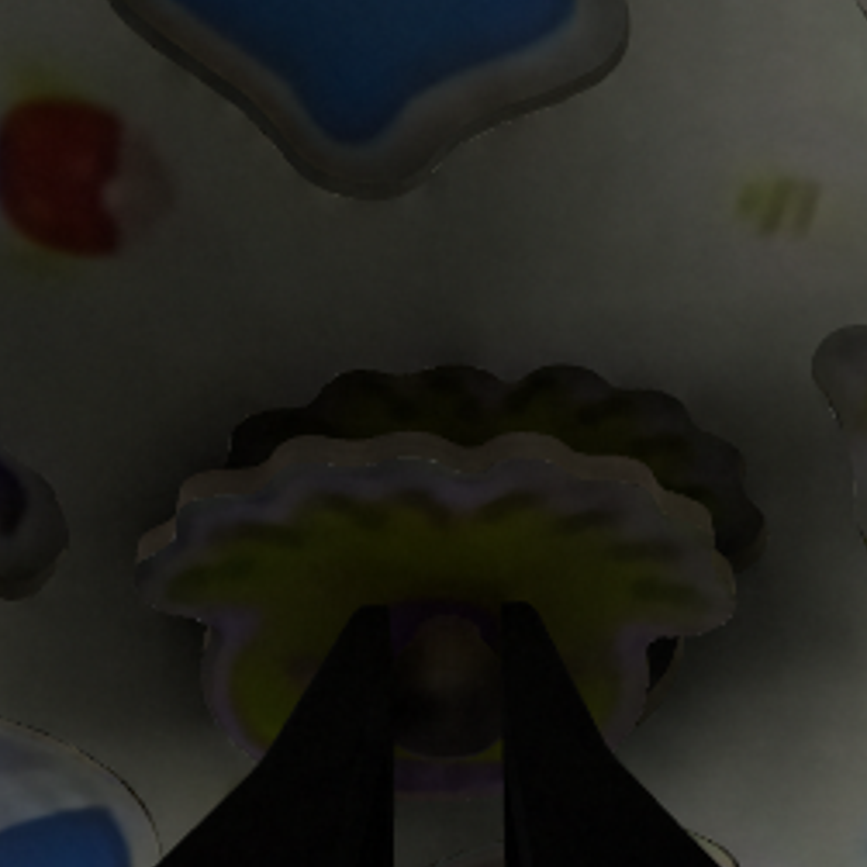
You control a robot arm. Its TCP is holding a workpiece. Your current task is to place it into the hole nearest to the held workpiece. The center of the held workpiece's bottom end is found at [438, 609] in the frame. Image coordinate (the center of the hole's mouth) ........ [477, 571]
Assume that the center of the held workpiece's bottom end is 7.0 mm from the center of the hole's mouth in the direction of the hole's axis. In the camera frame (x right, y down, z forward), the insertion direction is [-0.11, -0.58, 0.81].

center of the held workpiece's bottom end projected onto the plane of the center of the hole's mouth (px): [439, 567]
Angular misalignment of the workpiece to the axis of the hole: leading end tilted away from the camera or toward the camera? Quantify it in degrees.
toward, 11°
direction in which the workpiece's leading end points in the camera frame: [-0.09, -0.72, 0.69]
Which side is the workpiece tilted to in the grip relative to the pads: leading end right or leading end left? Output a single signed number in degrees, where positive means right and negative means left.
0
